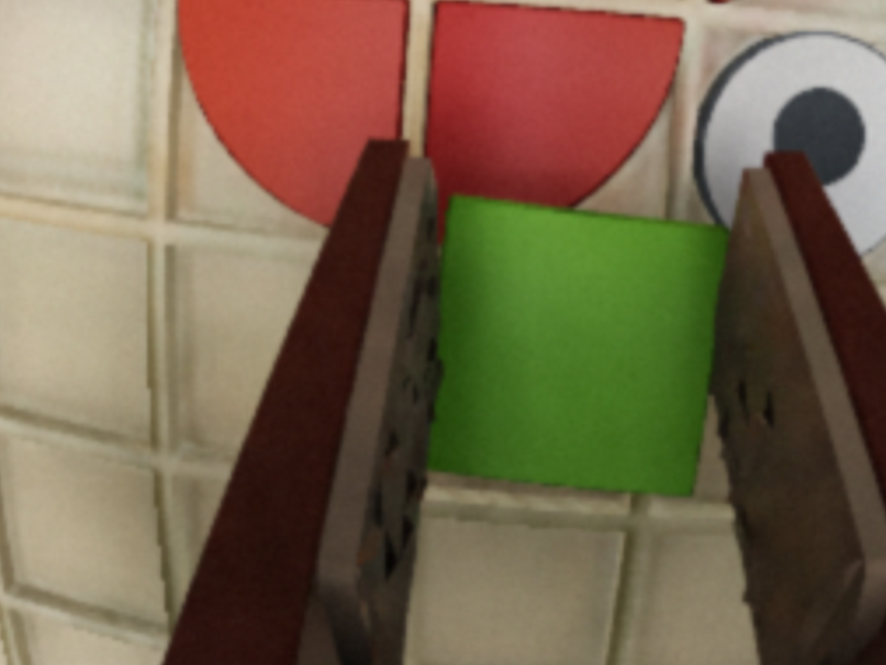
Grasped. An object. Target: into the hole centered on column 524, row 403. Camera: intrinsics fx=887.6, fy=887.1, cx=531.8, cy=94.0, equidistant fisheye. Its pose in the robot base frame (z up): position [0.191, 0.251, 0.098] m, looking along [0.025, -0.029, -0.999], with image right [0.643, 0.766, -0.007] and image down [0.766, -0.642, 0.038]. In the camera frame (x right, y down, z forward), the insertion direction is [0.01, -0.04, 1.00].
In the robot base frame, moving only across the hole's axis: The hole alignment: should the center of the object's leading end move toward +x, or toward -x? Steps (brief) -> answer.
Move to the right ≈ -5.0 mm, along [0.62, 0.78, 0.00]
Move further from the camera ≈ 10.1 mm, along [0.78, -0.62, 0.00]
x: -5.0 × 0.62 + 10.1 × 0.78 = 4.8 mm
Final answer: +x
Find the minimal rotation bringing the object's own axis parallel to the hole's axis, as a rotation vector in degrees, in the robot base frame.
[6, 6, 0]
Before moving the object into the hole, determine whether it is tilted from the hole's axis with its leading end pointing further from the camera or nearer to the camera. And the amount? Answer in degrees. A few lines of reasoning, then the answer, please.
Leading end at (571, 345)
10 mm back along its center line: (577, 365)
If it were straight, that would be at (575, 381)
The difference has a component of 16.1 px nearer to the camera
At about 10.94 px/mm, that's 16.1 / 10.94 = 1.5 mm
Its tail end leans asin(1.5 / 10) = 9° that way, so its leading end points further from the camera
Final answer: Further, 9°
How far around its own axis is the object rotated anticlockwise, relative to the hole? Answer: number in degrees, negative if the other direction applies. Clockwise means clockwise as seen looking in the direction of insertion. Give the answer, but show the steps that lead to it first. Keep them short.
Across its leading end, its midline runs from (435, 328) to (704, 358)
Matched to the hole, that would run from (435, 333) to (705, 353)
So it's rolled about 2° clockwise
Final answer: -2
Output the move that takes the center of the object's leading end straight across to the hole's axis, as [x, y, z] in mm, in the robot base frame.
[4.8, -10.2, 0.0]
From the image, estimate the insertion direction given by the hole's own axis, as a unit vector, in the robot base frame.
[0.00, 0.00, -1.00]
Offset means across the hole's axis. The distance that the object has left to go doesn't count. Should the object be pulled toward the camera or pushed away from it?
pushed
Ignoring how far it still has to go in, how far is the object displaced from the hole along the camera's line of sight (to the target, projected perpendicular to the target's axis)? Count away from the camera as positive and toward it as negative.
-10.1 mm
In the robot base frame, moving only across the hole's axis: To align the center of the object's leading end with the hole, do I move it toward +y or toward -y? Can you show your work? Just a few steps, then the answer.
Move to the right ≈ -5.0 mm, along [0.62, 0.78, 0.00]
Move further from the camera ≈ 10.1 mm, along [0.78, -0.62, 0.00]
y: -5.0 × 0.78 + 10.1 × -0.62 = -10.2 mm
Final answer: -y
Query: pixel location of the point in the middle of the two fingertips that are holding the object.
(580, 261)
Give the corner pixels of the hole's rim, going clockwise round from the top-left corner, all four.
(411, 274), (657, 295), (628, 515), (399, 497)
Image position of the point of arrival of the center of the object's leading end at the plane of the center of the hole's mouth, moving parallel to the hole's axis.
(568, 314)
